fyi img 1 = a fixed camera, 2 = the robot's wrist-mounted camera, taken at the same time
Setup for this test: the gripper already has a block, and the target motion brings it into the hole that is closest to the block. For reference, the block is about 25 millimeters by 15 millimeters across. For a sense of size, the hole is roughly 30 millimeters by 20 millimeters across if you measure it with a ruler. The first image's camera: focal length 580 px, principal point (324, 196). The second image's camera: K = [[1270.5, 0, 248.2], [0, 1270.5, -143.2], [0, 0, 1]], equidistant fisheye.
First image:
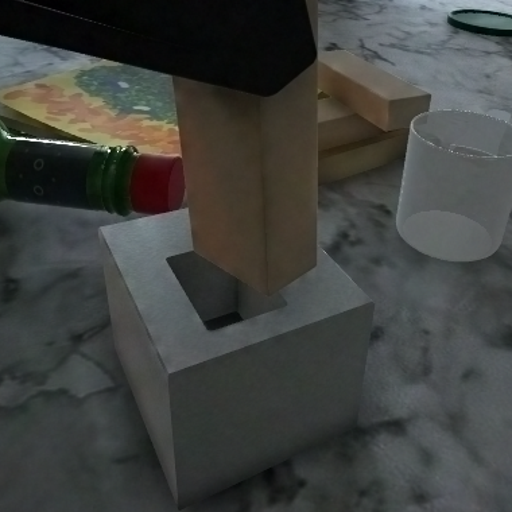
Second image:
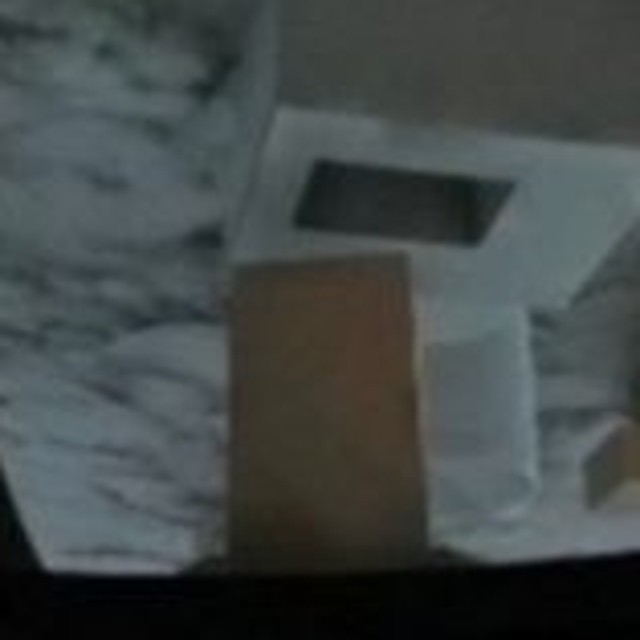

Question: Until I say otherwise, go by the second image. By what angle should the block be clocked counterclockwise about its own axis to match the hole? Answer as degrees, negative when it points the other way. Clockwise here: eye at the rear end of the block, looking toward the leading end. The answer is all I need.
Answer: -18

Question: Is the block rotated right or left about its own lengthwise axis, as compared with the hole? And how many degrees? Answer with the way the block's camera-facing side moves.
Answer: 18 degrees left

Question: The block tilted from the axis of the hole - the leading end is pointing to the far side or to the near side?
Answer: far side

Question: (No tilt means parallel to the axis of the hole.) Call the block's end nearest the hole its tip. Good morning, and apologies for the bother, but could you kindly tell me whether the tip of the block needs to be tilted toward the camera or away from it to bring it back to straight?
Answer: Toward

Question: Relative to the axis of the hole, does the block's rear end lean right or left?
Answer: right

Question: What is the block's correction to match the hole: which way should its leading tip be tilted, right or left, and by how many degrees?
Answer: Right, 3 degrees

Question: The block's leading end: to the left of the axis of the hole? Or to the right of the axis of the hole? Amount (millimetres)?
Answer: 11.0 mm left

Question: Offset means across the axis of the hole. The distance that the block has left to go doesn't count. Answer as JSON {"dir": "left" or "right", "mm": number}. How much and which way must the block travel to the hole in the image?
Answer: {"dir": "right", "mm": 11.0}

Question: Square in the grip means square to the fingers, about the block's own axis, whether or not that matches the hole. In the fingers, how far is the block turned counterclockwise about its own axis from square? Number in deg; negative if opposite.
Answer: 6

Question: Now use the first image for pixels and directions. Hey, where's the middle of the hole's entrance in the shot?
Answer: (224, 280)

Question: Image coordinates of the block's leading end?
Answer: (254, 259)

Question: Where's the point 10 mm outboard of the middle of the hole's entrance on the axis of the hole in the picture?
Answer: (223, 246)

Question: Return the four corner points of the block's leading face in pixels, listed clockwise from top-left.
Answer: (191, 252), (241, 225), (318, 266), (269, 299)

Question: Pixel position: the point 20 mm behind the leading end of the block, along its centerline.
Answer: (249, 179)

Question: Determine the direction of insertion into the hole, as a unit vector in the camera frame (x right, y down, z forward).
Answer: [-0.08, 0.86, 0.50]

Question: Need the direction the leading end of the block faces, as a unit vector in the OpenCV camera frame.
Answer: [-0.01, 0.87, 0.49]

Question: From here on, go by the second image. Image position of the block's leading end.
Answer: (324, 281)

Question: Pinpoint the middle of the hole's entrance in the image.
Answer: (401, 206)

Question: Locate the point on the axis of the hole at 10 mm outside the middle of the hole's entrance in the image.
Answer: (402, 265)

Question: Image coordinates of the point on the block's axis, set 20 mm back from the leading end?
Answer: (328, 407)

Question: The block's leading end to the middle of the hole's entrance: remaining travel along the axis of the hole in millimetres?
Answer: 12.6 mm

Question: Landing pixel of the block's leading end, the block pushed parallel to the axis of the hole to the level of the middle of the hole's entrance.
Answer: (327, 207)

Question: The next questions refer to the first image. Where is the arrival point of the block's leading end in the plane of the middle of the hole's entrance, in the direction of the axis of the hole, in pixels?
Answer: (253, 303)
